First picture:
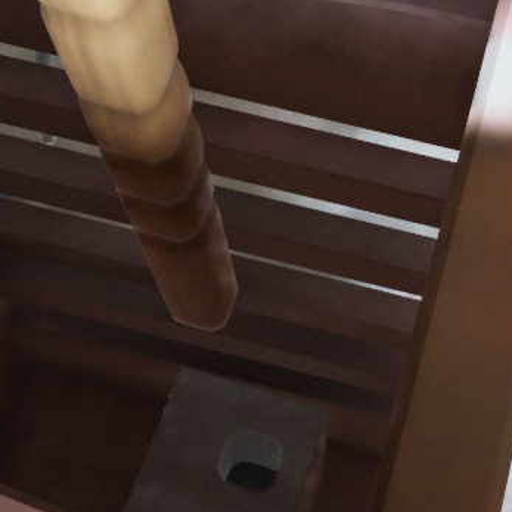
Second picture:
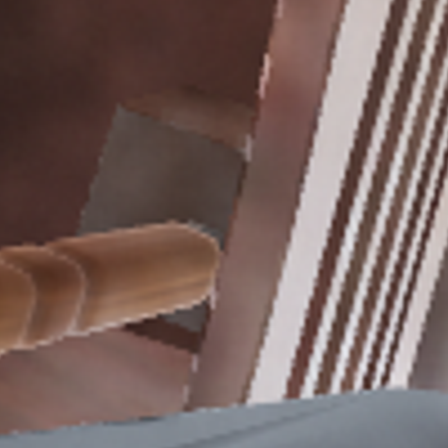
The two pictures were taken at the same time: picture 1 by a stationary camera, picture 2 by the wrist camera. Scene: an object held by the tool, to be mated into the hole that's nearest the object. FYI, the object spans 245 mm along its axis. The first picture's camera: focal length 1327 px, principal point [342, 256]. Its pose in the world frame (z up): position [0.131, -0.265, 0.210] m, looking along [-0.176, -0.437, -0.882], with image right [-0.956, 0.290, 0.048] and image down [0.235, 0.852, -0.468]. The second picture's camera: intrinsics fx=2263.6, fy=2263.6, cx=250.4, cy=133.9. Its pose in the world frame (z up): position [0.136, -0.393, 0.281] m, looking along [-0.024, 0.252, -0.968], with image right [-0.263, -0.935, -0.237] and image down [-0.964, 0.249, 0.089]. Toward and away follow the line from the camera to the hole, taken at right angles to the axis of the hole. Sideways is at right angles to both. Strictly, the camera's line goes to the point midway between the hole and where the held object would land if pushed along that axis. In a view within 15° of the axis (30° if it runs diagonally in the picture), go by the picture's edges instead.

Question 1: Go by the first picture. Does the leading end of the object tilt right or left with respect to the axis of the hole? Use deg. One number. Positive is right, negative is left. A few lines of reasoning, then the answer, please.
Leading end at [203, 299]
50 mm back along its center line: [138, 103]
If it were straight, that would be at [175, 22]
The difference has a component of 41.6 px left
At about 12.89 px/mm, that's 41.6 / 12.89 = 3.2 mm
Its rear end leans asin(3.2 / 50) = 4° that way, so its leading end points right
Final answer: 4

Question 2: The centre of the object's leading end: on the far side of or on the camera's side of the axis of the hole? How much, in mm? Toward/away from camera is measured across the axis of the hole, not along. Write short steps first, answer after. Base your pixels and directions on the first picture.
The first picture: leading end at [203, 299], hole at [250, 459]
The second picture: leading end at [186, 263], hole at [201, 261]
Let g be the gap along the axis, d the offset away from the first picture's camera, and s the offset to the right in the first picture
s ≈ -4.2 mm
In the first picture it looks 18.0 mm out along the axis: 0.33 g + 0.94 d + 0.03 s = 18.0
In the second picture it looks 1.4 mm out along the axis: 0.29 g - 0.87 d + 0.4 s = 1.4
Solving: g = 33.3 mm, d = 7.6 mm
Final answer: far side, 7.6 mm

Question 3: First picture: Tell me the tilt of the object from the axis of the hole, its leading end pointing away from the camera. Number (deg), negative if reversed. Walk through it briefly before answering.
Leading end at [203, 299]
50 mm back along its center line: [138, 103]
If it were straight, that would be at [175, 22]
The difference has a component of 73.5 px towards the camera
At about 10.41 px/mm, that's 73.5 / 10.41 = 7.1 mm
Its rear end leans asin(7.1 / 50) = 8° that way, so its leading end points away from the camera
Final answer: 8

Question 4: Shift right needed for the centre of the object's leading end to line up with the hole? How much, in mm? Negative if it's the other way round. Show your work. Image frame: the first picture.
Leading end at [203, 299], hole at [250, 459]
Gap along the axis ≈ 33.0 mm
Pushed straight in, it lands at [214, 407]
Its miss has a component of 31.7 px left
Scale that way ≈ 7.54 px/mm
Offset = 31.7 / 7.54 = 4.2 mm
Final answer: 4.2
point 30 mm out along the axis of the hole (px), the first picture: [246, 370]
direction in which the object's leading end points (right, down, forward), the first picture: [0.00, 0.33, 0.94]
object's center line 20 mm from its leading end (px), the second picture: [93, 282]
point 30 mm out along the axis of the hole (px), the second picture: [122, 305]
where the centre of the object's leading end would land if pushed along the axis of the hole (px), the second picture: [265, 219]
